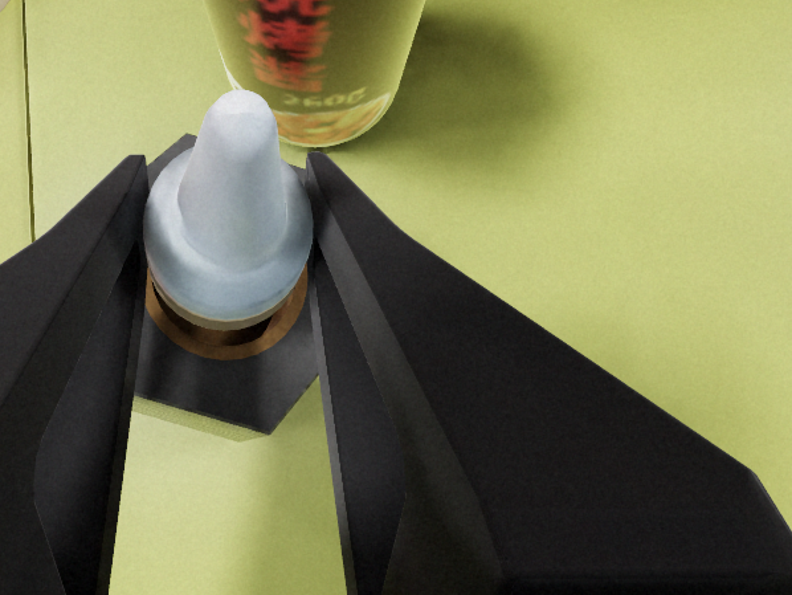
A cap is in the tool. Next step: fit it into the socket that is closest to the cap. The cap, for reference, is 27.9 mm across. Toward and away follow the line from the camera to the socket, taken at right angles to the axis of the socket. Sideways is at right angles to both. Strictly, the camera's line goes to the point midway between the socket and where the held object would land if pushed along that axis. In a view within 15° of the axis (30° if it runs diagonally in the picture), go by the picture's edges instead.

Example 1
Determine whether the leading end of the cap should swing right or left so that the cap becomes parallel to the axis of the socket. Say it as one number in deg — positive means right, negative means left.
-5
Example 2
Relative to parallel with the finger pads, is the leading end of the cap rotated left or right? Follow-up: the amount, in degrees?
left, 3 degrees
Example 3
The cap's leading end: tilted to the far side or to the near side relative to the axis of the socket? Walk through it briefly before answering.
Leading end at (224, 250)
50 mm back along its center line: (240, 146)
If it were straight, that would be at (295, 129)
The difference has a component of 42.2 px to the near side
At about 7.52 px/mm, that's 42.2 / 7.52 = 5.6 mm
Its tail end leans asin(5.6 / 50) = 6° that way, so its leading end points to the far side
Answer: far side
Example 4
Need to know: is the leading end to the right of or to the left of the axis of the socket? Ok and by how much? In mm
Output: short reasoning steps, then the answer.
Leading end at (224, 250), socket at (224, 268)
Gap along the axis ≈ 10.7 mm
Pushed straight in, it lands at (215, 265)
Its miss has a component of 8.7 px left
Scale that way ≈ 5.18 px/mm
Offset = 8.7 / 5.18 = 1.7 mm
Answer: left, 1.7 mm
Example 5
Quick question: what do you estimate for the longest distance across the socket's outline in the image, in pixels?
150 px
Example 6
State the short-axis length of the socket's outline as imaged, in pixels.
143 px
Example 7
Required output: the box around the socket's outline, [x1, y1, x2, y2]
[150, 198, 295, 345]
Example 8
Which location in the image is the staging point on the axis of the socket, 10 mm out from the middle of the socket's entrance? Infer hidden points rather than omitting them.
(233, 253)
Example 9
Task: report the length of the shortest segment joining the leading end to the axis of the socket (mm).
1.8 mm
